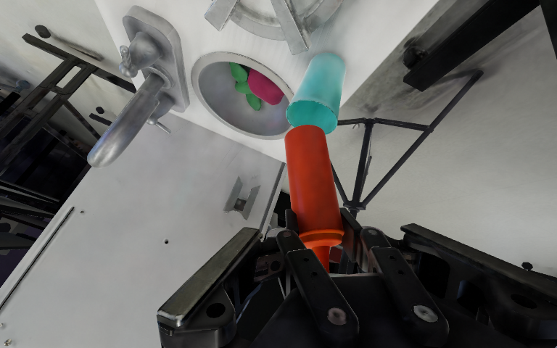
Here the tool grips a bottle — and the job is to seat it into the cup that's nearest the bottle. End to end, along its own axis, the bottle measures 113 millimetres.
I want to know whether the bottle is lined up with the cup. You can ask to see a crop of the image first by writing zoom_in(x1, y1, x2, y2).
zoom_in(160, 88, 420, 348)
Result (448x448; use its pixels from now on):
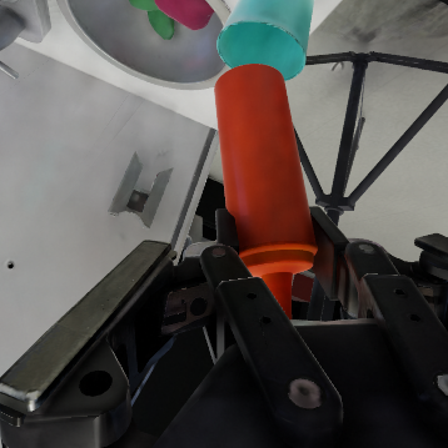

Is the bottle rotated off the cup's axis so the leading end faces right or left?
Left

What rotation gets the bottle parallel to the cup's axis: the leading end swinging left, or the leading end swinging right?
Right

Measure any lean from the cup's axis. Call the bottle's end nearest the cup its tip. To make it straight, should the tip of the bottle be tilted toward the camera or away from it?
The tip should be tilted 7° toward the camera.

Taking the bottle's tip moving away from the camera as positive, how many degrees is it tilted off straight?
7°

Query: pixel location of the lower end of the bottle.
[248, 85]

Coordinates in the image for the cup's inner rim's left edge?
[218, 42]

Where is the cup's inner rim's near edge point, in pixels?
[269, 25]

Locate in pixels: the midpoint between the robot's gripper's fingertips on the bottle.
[266, 227]

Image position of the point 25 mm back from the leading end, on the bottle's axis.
[254, 127]

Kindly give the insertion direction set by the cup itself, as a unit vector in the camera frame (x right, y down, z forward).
[0.31, -0.87, 0.39]

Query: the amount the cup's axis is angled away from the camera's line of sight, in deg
52

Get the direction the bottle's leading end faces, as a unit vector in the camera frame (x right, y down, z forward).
[-0.06, -0.87, 0.48]

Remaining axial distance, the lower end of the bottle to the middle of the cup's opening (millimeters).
21 mm

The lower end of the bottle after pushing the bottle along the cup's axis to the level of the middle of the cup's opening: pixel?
[259, 53]

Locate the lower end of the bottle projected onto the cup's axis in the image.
[249, 86]
